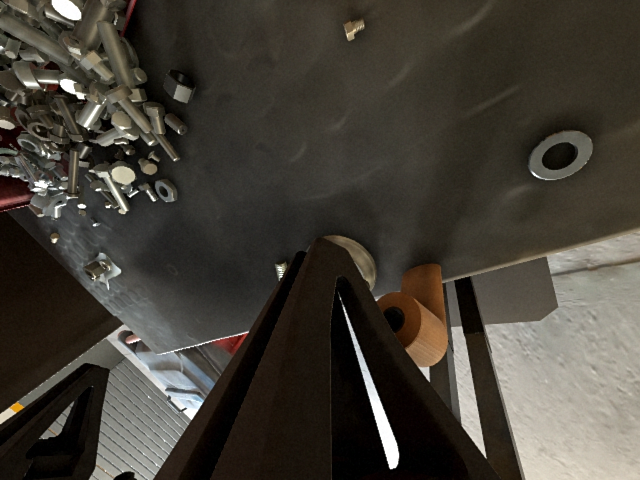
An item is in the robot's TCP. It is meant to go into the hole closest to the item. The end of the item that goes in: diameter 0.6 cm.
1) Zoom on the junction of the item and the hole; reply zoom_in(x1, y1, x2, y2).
zoom_in(320, 250, 420, 350)
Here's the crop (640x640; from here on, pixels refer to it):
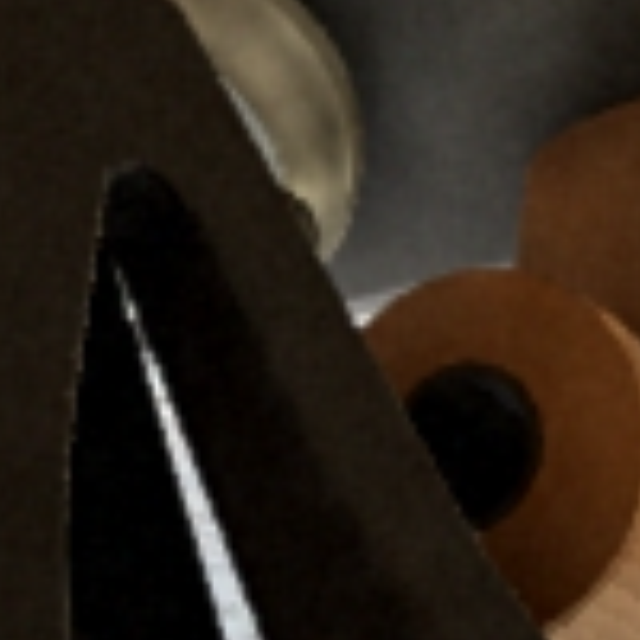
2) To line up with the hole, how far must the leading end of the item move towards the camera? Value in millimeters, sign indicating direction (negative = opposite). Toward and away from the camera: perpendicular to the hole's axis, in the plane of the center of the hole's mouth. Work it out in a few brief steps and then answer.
Leading end at [290, 247], hole at [461, 445]
Gap along the axis ≈ 8.9 mm
Pushed straight in, it lands at [370, 304]
Its miss has a component of 152.3 px further from the camera
Scale that way ≈ 13.52 px/mm
Offset = 152.3 / 13.52 = 11.3 mm
So: 11.3
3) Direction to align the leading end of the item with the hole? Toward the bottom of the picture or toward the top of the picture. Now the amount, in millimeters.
down, 4.0 mm
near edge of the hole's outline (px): [517, 485]
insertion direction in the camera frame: [0.69, 0.53, 0.50]
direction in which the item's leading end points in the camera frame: [0.77, 0.50, 0.39]
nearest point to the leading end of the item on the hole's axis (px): [376, 389]
